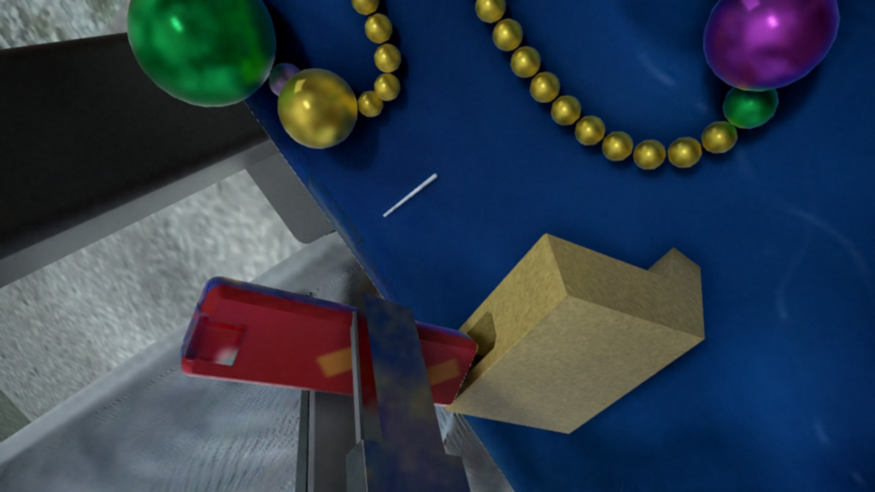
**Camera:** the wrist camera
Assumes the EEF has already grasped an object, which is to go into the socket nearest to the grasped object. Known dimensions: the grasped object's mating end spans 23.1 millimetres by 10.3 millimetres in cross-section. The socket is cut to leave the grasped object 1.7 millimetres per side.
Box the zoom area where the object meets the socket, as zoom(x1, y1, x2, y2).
zoom(150, 122, 520, 492)
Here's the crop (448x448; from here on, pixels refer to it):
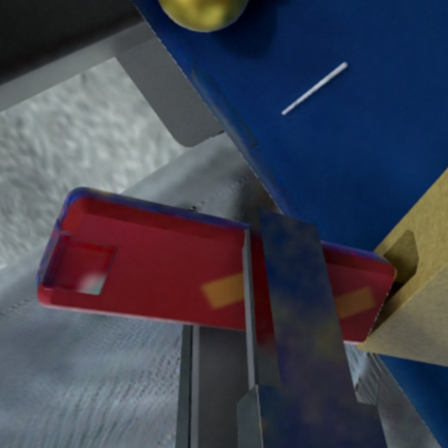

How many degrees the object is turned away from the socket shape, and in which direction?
30° counterclockwise

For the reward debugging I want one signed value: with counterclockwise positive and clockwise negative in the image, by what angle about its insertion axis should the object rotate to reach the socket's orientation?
-30°

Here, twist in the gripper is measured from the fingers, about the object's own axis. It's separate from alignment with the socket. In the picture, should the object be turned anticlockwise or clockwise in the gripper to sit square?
clockwise

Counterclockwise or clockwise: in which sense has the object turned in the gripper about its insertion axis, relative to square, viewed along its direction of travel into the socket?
Counterclockwise

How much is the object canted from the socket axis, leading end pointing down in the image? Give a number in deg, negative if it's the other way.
-2

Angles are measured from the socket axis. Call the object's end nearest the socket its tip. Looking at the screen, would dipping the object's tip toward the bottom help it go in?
Yes

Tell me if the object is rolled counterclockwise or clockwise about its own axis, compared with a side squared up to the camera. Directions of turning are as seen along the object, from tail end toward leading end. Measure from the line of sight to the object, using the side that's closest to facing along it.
Clockwise

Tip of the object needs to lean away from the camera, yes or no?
No

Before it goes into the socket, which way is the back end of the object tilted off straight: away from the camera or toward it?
The back end is tilted 11° toward the camera.

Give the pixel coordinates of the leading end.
[375, 300]

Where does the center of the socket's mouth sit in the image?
[389, 273]

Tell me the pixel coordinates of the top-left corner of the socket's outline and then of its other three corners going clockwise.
[412, 224], [421, 268], [367, 321], [362, 278]

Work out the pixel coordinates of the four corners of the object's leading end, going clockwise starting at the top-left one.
[383, 254], [402, 271], [367, 347], [350, 327]

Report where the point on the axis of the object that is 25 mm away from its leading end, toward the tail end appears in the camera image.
[295, 286]

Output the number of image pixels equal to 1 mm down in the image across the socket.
3.9

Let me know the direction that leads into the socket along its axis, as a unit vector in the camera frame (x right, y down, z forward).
[0.88, 0.29, 0.39]

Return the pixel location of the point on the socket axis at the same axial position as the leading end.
[382, 272]

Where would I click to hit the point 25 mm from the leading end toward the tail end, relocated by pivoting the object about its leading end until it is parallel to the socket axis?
[287, 280]
